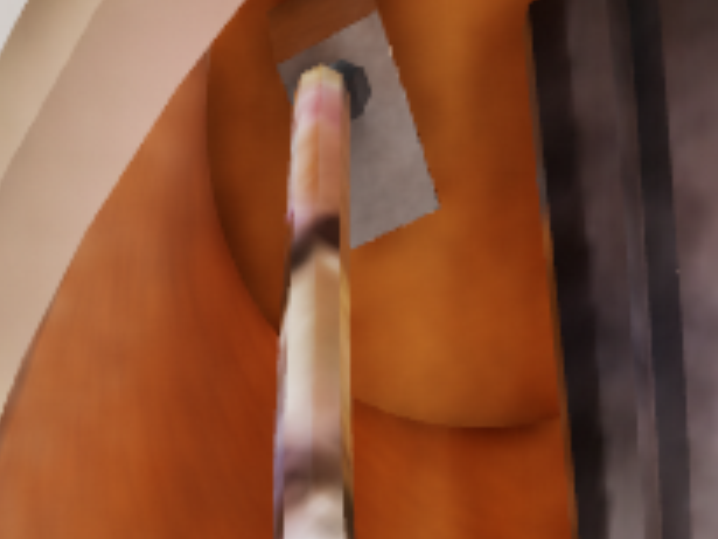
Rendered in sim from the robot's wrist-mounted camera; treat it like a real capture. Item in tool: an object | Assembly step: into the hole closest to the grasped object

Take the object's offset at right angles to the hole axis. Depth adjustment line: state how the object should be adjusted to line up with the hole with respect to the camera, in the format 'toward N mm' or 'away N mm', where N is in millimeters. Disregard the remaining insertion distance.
away 1.3 mm

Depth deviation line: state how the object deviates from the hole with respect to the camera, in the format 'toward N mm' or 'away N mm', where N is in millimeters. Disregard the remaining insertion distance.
toward 1.3 mm

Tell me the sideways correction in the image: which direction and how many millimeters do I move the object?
Right, 3.7 mm

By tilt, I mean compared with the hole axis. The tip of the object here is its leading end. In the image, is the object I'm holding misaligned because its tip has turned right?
Yes

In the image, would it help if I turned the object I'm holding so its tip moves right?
No

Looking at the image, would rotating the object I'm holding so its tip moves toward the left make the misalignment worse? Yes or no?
No
